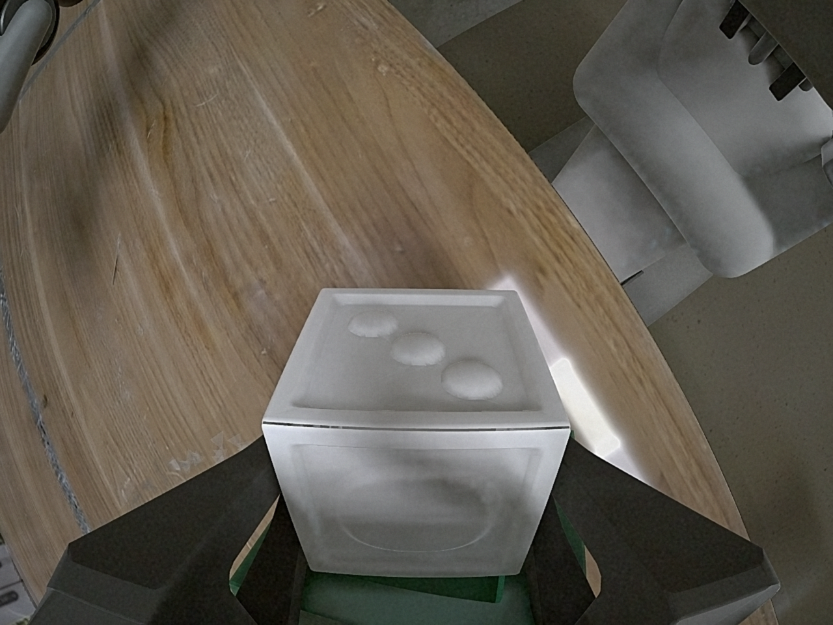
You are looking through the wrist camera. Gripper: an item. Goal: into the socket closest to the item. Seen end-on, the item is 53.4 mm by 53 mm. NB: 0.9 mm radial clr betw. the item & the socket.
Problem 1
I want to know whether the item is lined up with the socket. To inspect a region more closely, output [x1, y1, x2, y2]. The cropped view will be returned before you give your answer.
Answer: [110, 155, 580, 625]
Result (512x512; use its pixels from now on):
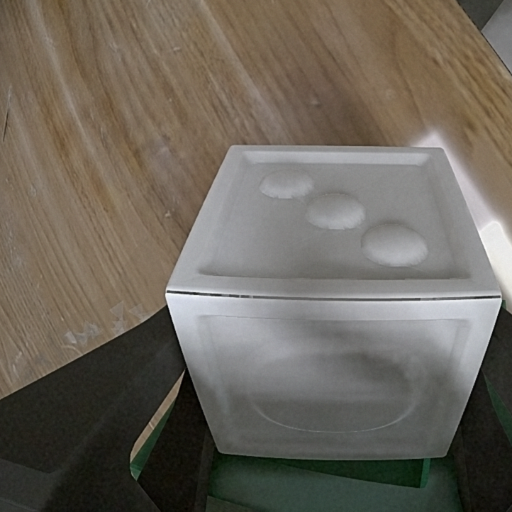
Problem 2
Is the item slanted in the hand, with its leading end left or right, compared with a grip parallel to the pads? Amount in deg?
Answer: 0°
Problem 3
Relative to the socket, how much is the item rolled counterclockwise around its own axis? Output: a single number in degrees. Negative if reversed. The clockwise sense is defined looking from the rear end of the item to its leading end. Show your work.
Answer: Across its leading end, its midline runs from (234, 368) to (433, 371)
Matched to the socket, that would run from (240, 352) to (433, 389)
So it's rolled about 13° counterclockwise
=> 13
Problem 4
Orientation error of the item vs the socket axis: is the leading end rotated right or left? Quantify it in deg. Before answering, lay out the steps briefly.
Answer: Leading end at (333, 373)
50 mm back along its center line: (335, 217)
If it were straight, that would be at (332, 200)
The difference has a component of 2.8 px right
At about 4.93 px/mm, that's 2.8 / 4.93 = 0.6 mm
Its rear end leans asin(0.6 / 50) = 1° that way, so its leading end points left
=> left, 1°
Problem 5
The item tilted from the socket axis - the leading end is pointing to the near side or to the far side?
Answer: far side
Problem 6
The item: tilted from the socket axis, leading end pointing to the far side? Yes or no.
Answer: yes
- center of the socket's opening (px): (336, 390)
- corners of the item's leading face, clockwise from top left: (249, 300), (421, 303), (446, 458), (217, 454)
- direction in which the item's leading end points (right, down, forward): [-0.01, 0.88, 0.48]
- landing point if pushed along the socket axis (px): (334, 390)
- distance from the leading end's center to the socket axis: 0.5 mm
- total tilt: 8°
